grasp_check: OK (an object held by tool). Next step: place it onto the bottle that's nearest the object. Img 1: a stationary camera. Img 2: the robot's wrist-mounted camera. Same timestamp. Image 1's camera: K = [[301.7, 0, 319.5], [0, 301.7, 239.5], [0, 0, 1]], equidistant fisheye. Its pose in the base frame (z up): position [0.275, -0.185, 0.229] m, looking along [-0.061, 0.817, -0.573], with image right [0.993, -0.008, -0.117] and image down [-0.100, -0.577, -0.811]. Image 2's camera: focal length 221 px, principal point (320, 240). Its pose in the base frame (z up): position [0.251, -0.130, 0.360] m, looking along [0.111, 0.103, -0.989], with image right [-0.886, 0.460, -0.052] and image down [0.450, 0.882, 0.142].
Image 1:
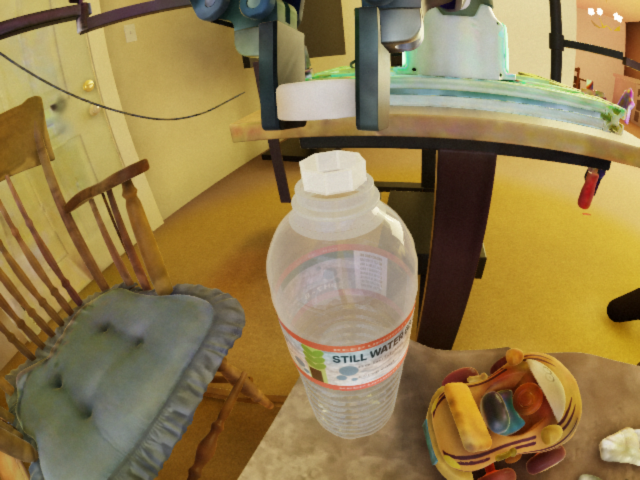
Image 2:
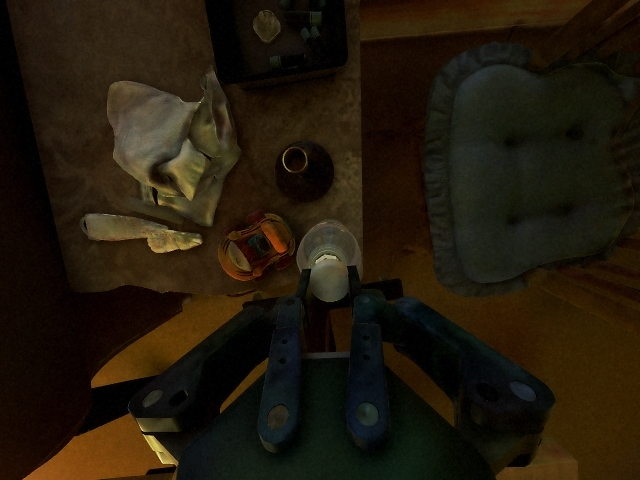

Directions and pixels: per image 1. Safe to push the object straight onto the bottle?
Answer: No. Tilt the object's back end 2.6 degrees left and 4.6 degrees closer to the camera, pivoting on its leading end. Then guide it straight on.
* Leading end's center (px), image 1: (321, 114)
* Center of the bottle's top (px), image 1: (331, 161)
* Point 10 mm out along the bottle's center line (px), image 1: (328, 132)
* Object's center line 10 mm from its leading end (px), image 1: (319, 83)
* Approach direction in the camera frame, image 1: [0.12, 0.81, 0.57]
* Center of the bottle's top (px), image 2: (327, 270)
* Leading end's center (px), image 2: (330, 277)
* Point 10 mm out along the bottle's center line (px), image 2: (327, 274)
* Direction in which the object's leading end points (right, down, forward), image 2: [0.05, -0.23, 0.97]
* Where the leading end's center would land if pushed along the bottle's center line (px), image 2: (330, 270)
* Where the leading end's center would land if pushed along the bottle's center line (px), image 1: (327, 160)
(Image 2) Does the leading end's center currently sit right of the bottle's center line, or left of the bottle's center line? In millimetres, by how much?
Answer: 1.7 mm right
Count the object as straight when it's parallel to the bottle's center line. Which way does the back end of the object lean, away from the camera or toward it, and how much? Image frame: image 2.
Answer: Away from the camera, 5.3 degrees.
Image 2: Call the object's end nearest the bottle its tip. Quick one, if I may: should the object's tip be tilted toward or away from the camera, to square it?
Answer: Away
